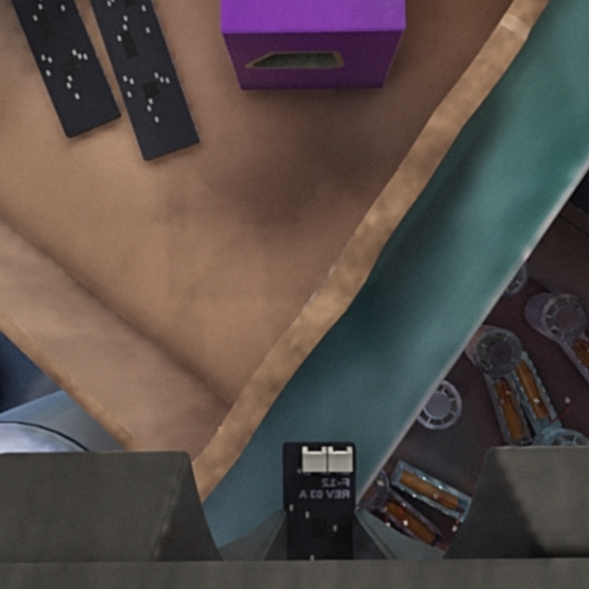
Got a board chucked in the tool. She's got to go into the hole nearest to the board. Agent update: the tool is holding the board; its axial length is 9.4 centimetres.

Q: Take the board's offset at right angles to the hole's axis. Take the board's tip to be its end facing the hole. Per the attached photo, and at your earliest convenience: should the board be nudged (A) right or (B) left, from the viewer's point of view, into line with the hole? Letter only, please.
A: B
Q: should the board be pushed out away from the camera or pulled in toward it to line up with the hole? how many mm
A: pushed out away from the camera, 10 mm
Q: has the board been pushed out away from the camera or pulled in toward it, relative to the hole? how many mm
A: pulled in toward the camera, 10 mm
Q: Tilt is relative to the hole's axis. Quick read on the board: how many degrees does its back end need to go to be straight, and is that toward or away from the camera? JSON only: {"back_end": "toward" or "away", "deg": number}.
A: {"back_end": "toward", "deg": 10}
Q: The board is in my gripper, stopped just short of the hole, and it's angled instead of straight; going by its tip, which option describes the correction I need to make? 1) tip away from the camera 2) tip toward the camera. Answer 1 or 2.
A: 1
